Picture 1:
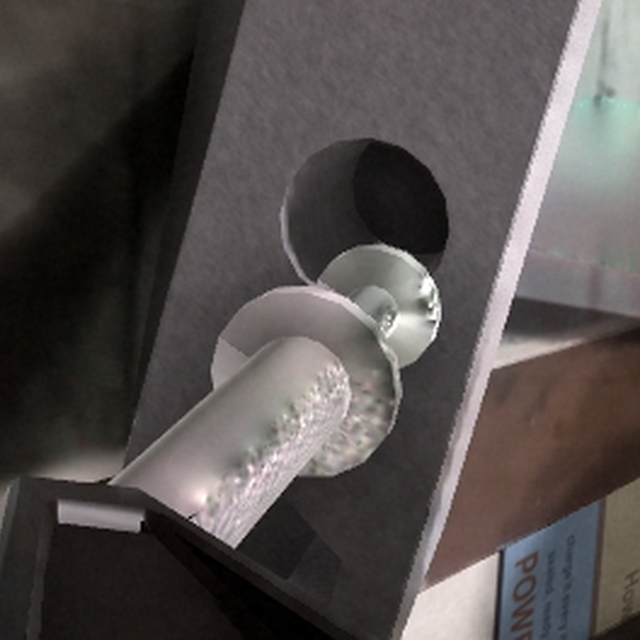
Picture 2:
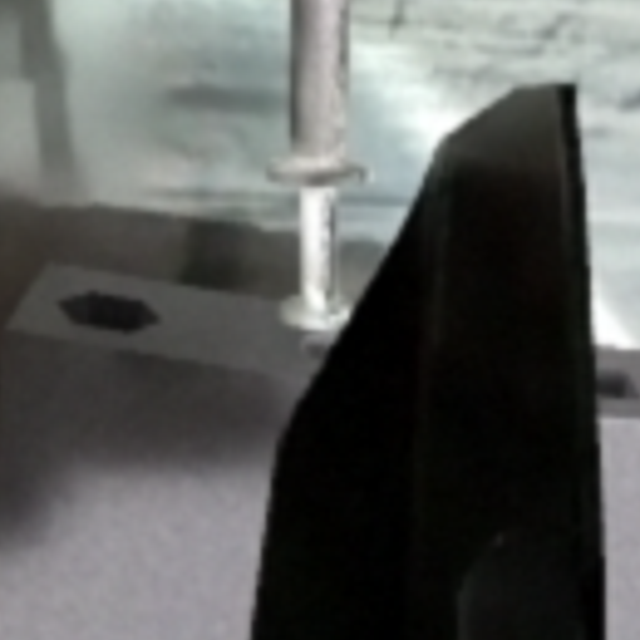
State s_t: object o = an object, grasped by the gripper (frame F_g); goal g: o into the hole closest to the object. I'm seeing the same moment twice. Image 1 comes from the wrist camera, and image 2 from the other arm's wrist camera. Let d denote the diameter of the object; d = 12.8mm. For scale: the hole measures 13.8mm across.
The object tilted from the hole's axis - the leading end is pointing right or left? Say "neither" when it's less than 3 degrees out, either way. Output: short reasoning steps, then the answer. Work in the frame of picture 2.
Leading end at x=320, y=317
30 mm back along its center line: x=319, y=71
If it were straight, that would be at x=356, y=77
The difference has a component of 38.2 px left
At about 8.47 px/mm, that's 38.2 / 8.47 = 4.5 mm
Its back end leans asin(4.5 / 30) = 9° that way, so its leading end points right
=> right
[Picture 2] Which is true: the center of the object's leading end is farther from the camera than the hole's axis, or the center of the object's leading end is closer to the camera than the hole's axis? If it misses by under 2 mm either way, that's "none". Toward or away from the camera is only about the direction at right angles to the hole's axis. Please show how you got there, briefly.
Picture 2: leading end at x=320, y=317, hole at x=355, y=350
Picture 1: leading end at x=378, y=305, hole at x=363, y=223
Let g be the gap along the axis, d the offset away from picture 2's camera, and s the offset to the right in picture 2
s ≈ -4.9 mm
In picture 2 it looks 3.3 mm out along the axis: 0.93 g + 0.36 d + 0.01 s = 3.3
In picture 1 it looks 6.0 mm across the axis (down is positive): -0.78 d - 0.62 s = 6.0
Solving: g = 5.1 mm, d = -3.8 mm
=> closer
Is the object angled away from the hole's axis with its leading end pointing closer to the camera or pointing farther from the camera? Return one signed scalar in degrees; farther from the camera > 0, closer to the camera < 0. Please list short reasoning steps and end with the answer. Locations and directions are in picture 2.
If it were straight, the object would be seen about 70° from end-on
It's seen about 74° from end-on
Its back end leans 74 - 70 = 4° farther from the camera, so its leading end points closer to the camera
=> -4
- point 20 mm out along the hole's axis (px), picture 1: x=311, y=256
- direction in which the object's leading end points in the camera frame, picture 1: [0.35, -0.19, 0.92]
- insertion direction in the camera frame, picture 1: [0.25, -0.07, 0.97]
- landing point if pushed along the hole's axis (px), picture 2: x=314, y=355
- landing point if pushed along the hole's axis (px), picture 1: x=389, y=294
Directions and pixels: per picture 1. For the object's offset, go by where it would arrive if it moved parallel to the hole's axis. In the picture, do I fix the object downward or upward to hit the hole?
Fix it upward in the picture.
